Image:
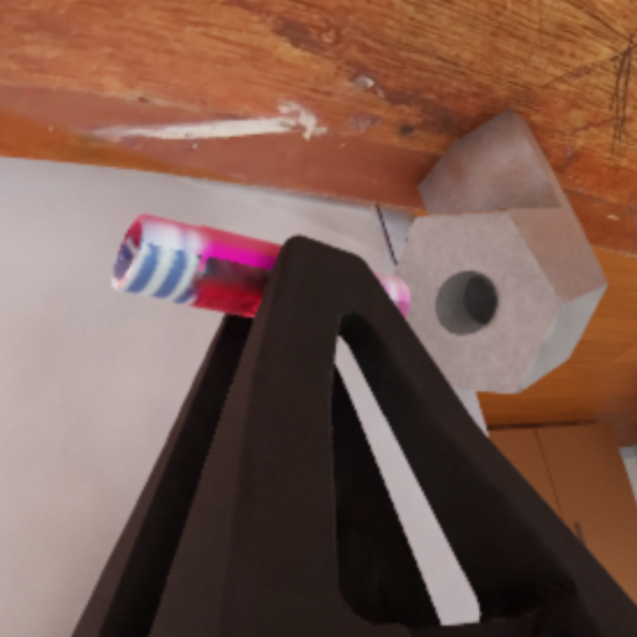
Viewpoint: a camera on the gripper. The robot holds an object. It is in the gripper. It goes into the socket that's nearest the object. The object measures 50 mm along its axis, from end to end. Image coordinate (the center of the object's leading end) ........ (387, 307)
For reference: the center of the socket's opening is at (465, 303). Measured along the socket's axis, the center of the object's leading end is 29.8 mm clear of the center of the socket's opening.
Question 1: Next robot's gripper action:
Swing the object's back end 20° down in the image and 10° toward the camera, pivoting on its leading end. Shift the object 3 mm down in the image. Then push it straight in.
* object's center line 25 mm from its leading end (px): (272, 282)
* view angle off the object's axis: 49°
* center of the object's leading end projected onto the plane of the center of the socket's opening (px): (461, 288)
